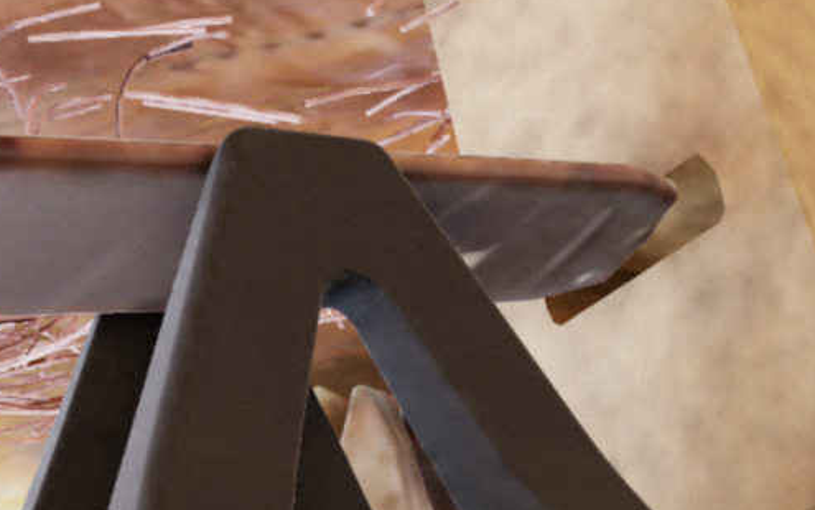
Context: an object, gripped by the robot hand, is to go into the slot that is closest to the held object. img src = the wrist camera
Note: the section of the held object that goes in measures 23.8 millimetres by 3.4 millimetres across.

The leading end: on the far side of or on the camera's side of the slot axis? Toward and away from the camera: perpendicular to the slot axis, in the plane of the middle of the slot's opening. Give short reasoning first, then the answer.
Leading end at (638, 237), slot at (626, 241)
Gap along the axis ≈ 1.7 mm
Pushed straight in, it lands at (649, 238)
Its miss has a component of 22.4 px towards the camera
Scale that way ≈ 6.64 px/mm
Offset = 22.4 / 6.64 = 3.4 mm
Answer: Camera's side

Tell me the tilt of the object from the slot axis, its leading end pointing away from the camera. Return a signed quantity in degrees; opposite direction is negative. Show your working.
If it were straight, the object would be seen about 45° from end-on
It's seen about 49° from end-on
Its back end leans 49 - 45 = 4° away from the camera, so its leading end points towards the camera
Answer: -4

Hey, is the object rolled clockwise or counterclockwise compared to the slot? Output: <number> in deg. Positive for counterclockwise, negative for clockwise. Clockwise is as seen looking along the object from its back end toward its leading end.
6
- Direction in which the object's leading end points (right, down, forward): [0.82, 0.08, 0.56]
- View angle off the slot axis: 46°
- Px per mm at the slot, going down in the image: 9.4
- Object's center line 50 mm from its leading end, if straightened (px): (227, 179)
